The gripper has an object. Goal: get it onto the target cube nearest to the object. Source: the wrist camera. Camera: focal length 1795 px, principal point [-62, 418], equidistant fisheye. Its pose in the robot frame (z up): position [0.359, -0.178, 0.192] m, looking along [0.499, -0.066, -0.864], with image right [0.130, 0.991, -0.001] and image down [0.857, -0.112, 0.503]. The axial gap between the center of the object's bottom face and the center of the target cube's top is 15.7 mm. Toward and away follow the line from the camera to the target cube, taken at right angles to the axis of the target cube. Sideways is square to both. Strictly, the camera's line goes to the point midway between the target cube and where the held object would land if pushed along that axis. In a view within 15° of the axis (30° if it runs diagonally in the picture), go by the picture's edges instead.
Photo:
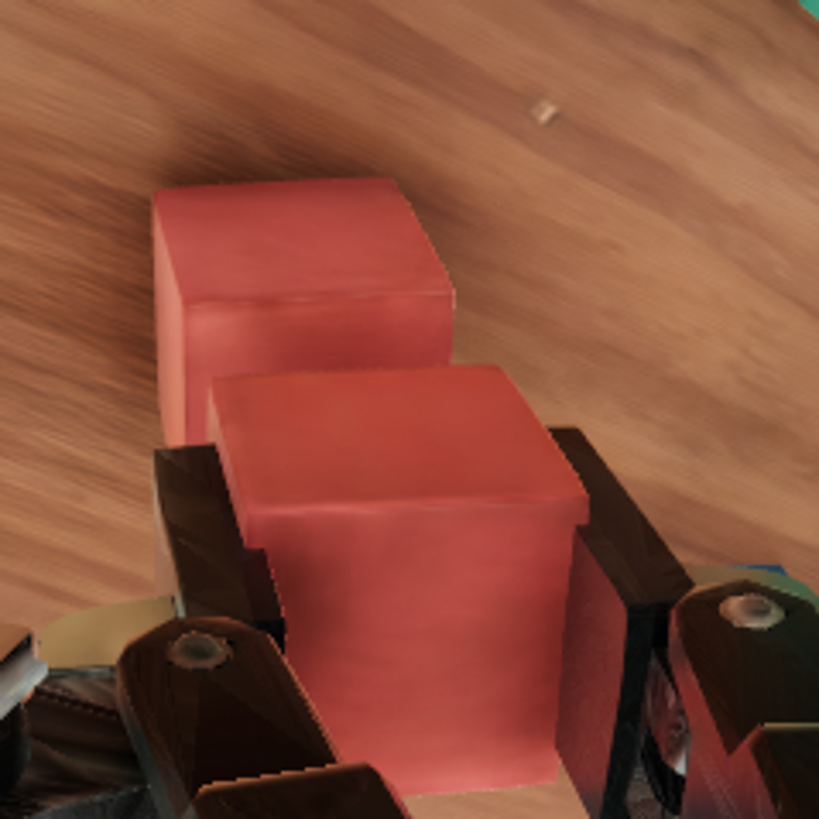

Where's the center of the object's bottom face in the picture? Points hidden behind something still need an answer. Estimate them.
[351, 502]
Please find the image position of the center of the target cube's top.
[318, 419]
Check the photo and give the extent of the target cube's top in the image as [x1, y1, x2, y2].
[181, 285, 458, 545]
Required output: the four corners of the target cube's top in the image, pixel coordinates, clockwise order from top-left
[181, 303], [458, 285], [441, 525], [185, 545]
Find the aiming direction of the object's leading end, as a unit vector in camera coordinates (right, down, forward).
[0.03, -0.38, 0.93]
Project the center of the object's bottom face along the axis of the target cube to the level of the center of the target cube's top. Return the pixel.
[322, 422]
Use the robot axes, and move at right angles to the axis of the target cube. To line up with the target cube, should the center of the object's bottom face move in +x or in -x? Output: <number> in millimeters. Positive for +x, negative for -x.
-0.4
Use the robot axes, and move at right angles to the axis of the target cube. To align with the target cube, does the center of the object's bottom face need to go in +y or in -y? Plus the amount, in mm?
-y, 0.5 mm
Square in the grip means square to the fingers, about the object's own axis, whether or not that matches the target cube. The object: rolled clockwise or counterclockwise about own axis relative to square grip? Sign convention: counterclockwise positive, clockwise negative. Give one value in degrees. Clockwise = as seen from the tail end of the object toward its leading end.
0
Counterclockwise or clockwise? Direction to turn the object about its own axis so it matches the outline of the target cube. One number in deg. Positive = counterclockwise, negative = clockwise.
1
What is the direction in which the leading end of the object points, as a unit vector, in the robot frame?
[0.14, 0.01, -0.99]
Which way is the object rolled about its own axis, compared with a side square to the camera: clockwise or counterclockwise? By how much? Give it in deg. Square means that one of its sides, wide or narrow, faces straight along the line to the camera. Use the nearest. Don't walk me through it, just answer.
Clockwise, 23°
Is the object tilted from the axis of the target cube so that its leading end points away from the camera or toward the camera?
Away
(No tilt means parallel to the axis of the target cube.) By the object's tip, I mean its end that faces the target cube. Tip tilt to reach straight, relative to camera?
8° toward the camera.
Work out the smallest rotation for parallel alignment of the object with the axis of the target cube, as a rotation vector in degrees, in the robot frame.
[-1, 8, 0]
